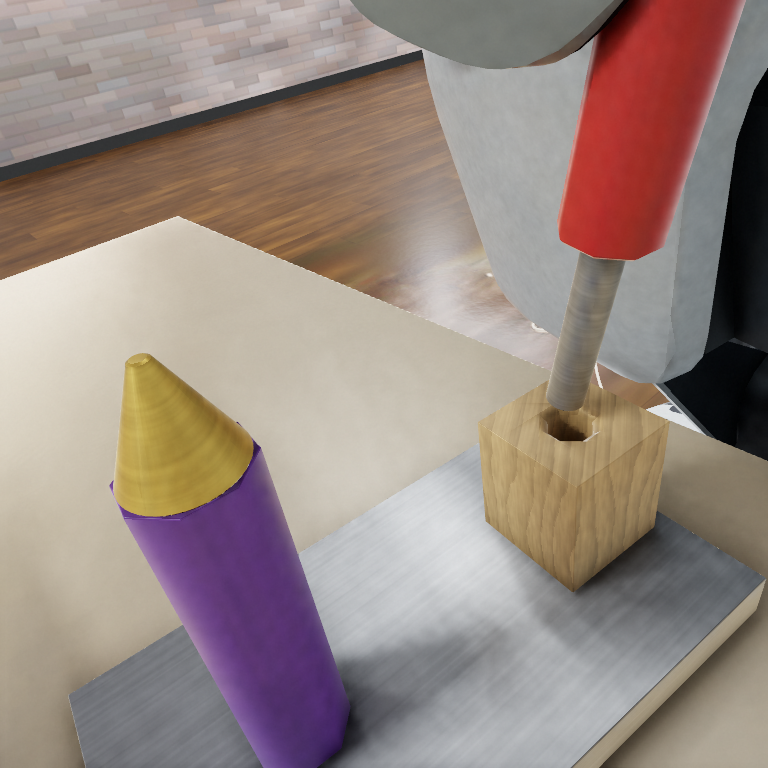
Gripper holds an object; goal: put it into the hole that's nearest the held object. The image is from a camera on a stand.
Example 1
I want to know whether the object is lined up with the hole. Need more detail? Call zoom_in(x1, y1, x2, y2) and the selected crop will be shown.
zoom_in(450, 260, 650, 460)
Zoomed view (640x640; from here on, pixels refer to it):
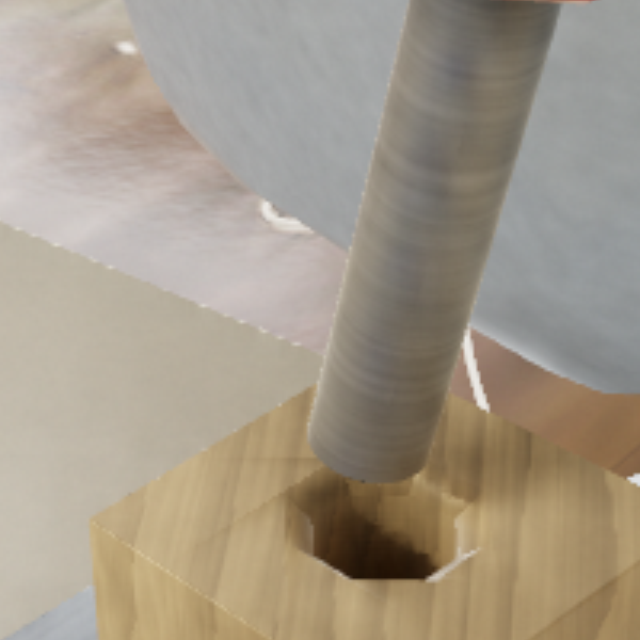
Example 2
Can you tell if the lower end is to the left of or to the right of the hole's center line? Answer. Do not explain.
Left
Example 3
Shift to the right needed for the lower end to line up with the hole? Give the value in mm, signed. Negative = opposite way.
+1.4
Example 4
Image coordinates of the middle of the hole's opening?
(385, 516)
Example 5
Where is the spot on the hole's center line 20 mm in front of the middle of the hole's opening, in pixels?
(392, 278)
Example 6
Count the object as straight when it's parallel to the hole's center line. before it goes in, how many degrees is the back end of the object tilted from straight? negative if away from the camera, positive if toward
+4°
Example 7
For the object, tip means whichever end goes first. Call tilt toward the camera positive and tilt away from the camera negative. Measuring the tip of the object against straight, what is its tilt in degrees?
-4°
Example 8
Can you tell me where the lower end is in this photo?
(366, 448)
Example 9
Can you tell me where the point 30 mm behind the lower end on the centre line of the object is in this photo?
(463, 81)
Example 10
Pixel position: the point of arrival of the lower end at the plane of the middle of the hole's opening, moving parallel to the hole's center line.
(365, 503)
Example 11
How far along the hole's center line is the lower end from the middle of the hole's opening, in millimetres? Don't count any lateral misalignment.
5.0 mm
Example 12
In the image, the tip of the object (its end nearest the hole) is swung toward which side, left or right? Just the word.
left
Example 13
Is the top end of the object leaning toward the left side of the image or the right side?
Right side
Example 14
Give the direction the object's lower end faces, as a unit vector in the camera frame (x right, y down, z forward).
[0.00, 0.76, 0.65]
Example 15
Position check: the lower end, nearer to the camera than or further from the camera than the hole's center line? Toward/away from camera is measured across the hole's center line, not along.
Further
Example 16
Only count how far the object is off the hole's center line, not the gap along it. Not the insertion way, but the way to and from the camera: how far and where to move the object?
1.4 mm closer to the camera
